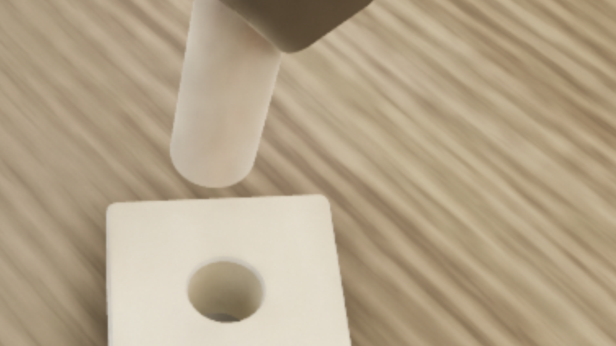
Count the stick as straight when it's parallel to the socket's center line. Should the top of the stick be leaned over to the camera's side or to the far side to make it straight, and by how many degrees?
To the far side, 2 degrees.
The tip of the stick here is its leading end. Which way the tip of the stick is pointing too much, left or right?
It points too much to the left.
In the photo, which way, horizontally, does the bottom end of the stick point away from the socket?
Left
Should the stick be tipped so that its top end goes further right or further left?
left
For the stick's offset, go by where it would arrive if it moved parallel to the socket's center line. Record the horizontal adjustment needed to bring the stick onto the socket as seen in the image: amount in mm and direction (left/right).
3.5 mm right
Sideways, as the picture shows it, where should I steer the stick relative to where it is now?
Further right
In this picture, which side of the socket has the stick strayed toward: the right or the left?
It has strayed toward the left.
